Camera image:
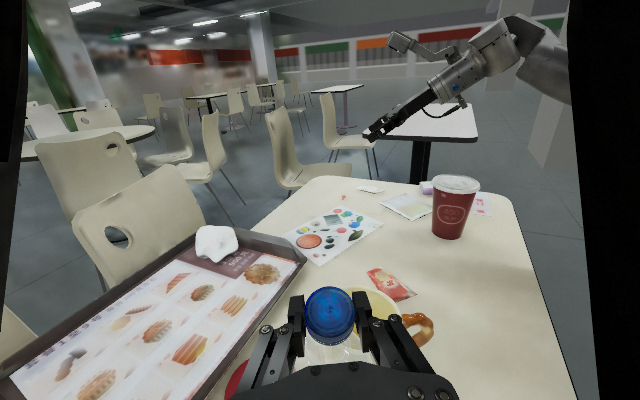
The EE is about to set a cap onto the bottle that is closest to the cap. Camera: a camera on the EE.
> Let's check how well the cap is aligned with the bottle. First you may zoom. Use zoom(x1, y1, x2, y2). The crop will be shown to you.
zoom(270, 280, 370, 380)
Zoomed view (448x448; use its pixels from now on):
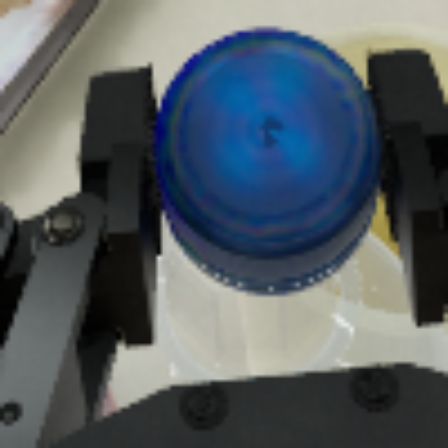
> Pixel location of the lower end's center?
[268, 177]
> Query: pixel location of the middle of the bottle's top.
[247, 220]
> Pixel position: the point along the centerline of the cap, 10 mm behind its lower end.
[267, 150]
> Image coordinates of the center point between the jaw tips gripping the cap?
[262, 94]
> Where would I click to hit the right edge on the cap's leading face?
[376, 169]
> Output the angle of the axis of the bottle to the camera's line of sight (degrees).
37
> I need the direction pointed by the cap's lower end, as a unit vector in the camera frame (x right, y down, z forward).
[0.04, 0.70, 0.72]
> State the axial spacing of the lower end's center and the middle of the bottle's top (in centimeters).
0.6
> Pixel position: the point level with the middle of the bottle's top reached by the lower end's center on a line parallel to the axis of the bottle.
[270, 205]
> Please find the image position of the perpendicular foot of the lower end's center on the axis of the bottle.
[245, 193]
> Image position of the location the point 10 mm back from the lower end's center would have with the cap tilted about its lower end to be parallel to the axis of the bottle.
[265, 129]
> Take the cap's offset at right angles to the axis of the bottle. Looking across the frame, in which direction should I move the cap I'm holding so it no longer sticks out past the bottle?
To the left.
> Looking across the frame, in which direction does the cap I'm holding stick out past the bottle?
To the right.
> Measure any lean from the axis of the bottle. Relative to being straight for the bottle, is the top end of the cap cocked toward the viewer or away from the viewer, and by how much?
Toward the viewer, 19°
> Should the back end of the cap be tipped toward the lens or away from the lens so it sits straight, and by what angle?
Away from the lens, 19°
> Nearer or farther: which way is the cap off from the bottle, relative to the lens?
Farther
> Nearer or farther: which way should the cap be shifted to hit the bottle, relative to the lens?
Nearer
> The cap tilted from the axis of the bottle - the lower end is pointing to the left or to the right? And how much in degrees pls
0 degrees
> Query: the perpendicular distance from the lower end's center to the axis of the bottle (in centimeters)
0.4
